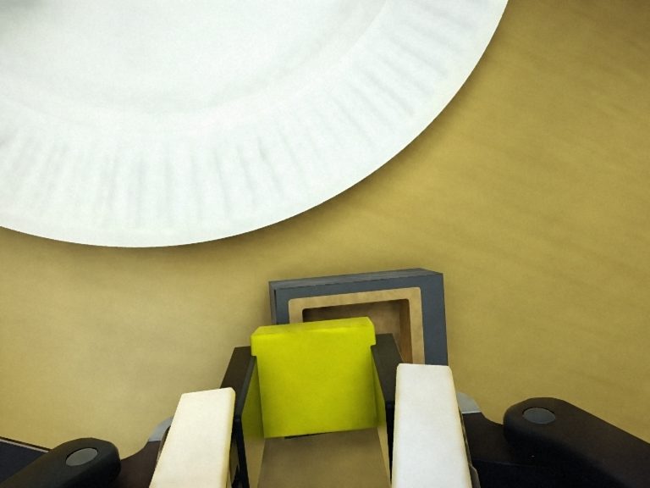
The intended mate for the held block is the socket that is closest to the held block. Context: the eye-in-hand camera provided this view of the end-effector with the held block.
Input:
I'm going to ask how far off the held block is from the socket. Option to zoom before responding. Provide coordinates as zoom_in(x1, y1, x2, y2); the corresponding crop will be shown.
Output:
zoom_in(140, 168, 460, 488)
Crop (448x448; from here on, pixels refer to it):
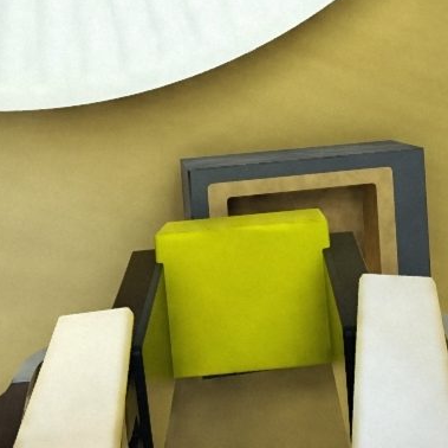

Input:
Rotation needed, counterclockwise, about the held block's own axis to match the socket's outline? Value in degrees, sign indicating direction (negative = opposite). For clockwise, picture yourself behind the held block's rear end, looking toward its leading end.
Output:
-1

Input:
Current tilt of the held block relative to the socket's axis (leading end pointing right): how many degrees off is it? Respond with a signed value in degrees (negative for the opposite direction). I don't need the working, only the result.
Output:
10

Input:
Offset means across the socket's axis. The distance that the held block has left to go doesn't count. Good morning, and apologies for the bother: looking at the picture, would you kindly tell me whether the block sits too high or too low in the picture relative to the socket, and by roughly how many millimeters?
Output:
Too low, by 3.9 mm

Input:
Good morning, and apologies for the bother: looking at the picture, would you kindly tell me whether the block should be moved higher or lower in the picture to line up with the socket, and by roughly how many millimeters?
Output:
Higher, by 3.9 mm

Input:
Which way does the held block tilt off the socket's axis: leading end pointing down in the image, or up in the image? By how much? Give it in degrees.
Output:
down, 4°

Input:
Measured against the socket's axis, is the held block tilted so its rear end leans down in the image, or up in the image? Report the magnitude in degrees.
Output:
up, 4°
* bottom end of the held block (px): (248, 279)
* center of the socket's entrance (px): (306, 253)
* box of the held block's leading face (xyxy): [165, 207, 332, 351]
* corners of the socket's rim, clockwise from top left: (226, 197), (376, 182), (383, 306), (235, 325)
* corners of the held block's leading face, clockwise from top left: (165, 222), (319, 207), (332, 336), (176, 351)
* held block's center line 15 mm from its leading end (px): (247, 296)
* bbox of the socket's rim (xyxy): [226, 182, 383, 325]
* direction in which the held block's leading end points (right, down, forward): [0.00, 0.02, 1.00]
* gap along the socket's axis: 0.40 cm
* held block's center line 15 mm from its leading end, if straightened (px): (262, 301)
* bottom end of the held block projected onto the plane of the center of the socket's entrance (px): (245, 274)
